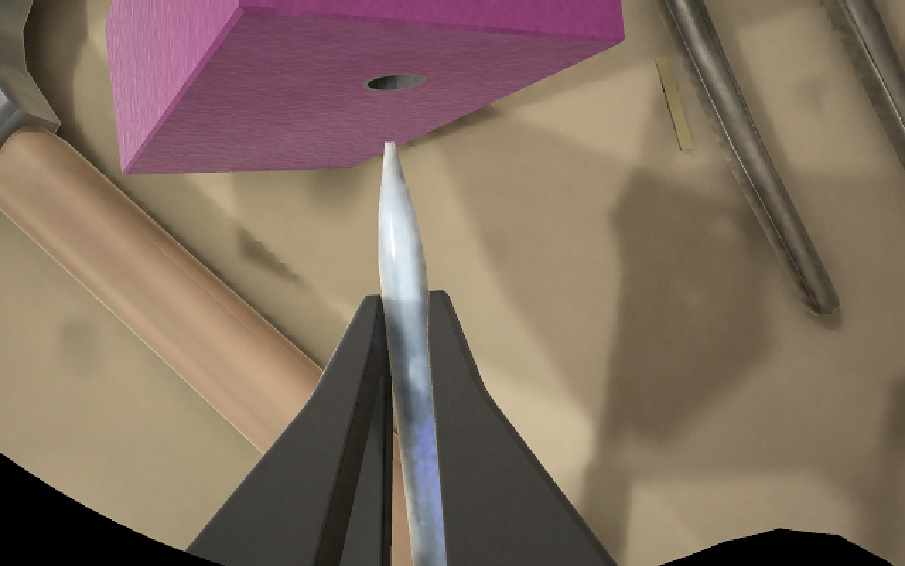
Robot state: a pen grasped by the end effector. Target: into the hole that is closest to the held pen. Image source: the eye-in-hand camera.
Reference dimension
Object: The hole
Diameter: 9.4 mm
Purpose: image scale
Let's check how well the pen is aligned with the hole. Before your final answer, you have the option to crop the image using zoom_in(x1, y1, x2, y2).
zoom_in(200, 10, 520, 330)
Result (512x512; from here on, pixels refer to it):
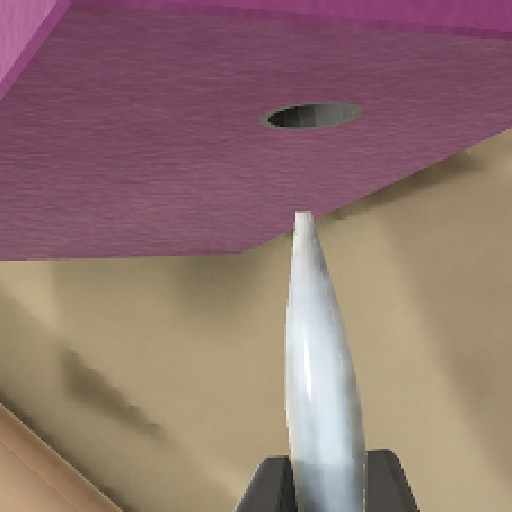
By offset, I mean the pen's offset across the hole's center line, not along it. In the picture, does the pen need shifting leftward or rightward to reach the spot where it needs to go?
It needs shifting rightward.
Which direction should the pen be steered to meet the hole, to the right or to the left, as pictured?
It should be steered to the right.
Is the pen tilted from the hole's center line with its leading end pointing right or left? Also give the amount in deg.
right, 1°
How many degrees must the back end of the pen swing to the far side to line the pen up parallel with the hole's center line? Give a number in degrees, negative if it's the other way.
-16
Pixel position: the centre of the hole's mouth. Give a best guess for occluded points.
(310, 116)
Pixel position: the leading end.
(303, 211)
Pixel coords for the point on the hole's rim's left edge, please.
(267, 120)
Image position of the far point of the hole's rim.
(311, 127)
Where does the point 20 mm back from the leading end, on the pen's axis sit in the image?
(321, 386)
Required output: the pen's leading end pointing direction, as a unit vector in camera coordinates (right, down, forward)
[-0.08, -0.96, -0.28]
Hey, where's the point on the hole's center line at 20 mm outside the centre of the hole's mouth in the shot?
(331, 298)
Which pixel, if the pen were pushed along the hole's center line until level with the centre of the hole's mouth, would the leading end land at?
(293, 123)
